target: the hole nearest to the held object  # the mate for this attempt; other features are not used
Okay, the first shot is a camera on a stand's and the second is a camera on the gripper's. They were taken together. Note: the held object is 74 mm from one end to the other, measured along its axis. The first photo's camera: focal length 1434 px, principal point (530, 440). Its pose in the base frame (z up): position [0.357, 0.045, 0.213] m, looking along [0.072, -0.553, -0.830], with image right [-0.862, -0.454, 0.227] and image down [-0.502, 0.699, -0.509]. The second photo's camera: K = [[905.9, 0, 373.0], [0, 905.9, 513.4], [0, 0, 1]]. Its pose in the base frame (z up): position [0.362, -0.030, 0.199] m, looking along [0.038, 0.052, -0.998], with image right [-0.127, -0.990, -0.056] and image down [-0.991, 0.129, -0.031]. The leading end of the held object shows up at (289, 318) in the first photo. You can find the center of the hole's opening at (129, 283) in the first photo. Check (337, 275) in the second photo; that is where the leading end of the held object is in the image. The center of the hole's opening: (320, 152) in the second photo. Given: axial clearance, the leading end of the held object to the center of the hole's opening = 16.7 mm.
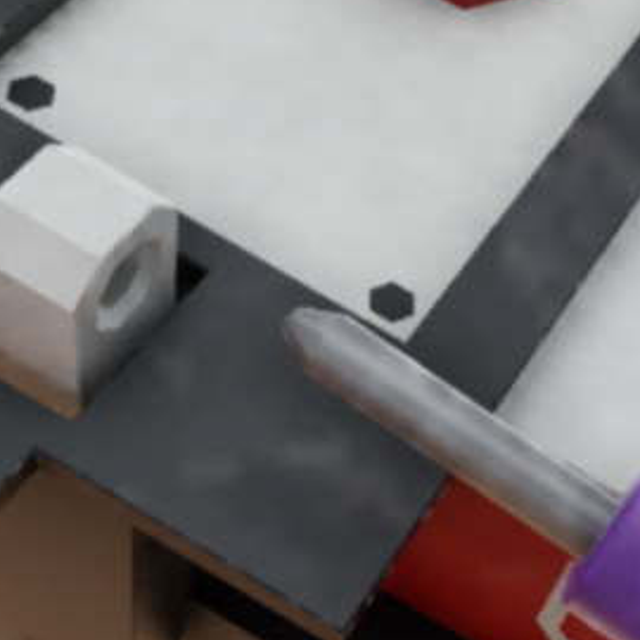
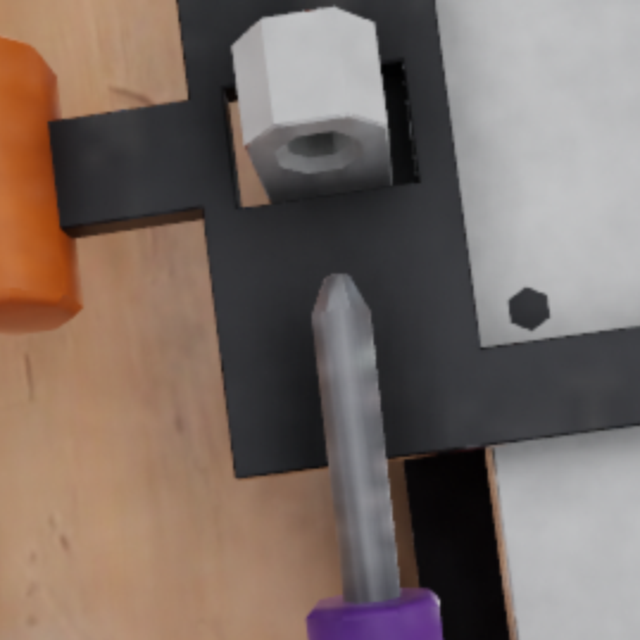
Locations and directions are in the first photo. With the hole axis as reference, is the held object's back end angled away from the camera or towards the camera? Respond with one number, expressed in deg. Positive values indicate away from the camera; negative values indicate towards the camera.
4
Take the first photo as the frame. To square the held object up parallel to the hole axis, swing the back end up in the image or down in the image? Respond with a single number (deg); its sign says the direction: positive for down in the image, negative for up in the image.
-4
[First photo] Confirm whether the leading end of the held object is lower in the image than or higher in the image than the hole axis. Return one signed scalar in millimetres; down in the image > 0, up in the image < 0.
-4.8
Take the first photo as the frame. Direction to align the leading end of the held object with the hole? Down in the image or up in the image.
Down
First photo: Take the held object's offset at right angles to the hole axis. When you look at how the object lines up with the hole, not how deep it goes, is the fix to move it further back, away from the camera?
Yes
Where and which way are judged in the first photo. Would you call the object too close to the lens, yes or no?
Yes
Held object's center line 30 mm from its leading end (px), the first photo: (562, 505)
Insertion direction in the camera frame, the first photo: [-0.86, -0.51, 0.06]
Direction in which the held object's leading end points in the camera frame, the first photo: [-0.83, -0.56, 0.00]
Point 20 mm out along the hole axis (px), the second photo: (342, 325)
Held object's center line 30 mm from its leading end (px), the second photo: (368, 559)
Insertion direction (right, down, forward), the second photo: [-0.13, -0.99, 0.03]
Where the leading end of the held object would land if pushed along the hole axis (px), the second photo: (316, 119)
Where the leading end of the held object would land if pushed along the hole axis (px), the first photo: (133, 226)
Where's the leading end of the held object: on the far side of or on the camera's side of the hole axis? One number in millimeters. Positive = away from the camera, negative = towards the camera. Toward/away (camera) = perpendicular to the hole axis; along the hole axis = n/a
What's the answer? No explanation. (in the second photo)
-8.2
